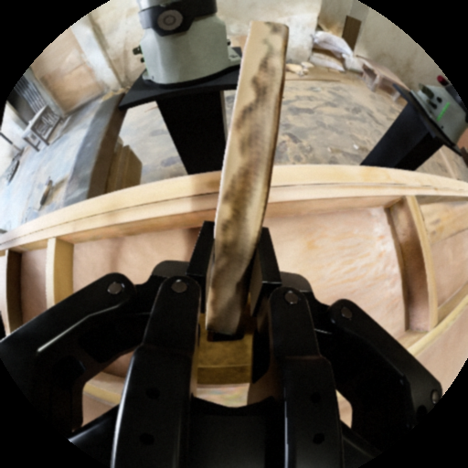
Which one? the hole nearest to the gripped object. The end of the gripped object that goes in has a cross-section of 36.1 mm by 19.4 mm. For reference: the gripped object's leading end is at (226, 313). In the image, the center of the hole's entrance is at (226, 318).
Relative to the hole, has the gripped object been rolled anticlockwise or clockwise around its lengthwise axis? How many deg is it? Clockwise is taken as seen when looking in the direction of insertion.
clockwise, 6°
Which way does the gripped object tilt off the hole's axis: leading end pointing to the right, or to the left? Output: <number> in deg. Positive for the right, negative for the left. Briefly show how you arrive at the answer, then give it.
Leading end at (226, 313)
50 mm back along its center line: (238, 237)
If it were straight, that would be at (212, 235)
The difference has a component of 25.4 px to the right
At about 1.99 px/mm, that's 25.4 / 1.99 = 12.8 mm
Its rear end leans asin(12.8 / 50) = 15° that way, so its leading end points to the left
Answer: -15
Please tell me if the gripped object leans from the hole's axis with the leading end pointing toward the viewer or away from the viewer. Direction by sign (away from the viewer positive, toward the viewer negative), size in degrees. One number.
4
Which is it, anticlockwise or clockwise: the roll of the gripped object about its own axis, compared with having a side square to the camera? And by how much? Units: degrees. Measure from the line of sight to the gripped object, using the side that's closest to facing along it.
clockwise, 2°
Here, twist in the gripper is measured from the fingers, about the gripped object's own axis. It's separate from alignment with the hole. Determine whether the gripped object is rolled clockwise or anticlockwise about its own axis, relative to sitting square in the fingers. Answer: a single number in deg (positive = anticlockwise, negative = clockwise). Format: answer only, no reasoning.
-7
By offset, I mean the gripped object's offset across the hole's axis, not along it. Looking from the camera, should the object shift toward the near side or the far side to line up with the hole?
Near side
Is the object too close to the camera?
No.
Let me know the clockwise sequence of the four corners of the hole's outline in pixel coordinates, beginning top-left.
(212, 302), (242, 299), (245, 339), (206, 341)
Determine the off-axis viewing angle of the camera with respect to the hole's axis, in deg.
49°
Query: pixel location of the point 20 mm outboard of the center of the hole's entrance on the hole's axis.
(221, 292)
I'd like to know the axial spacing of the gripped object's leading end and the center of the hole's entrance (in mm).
3.2 mm
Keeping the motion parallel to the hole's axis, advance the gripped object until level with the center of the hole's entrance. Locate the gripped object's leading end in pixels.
(226, 316)
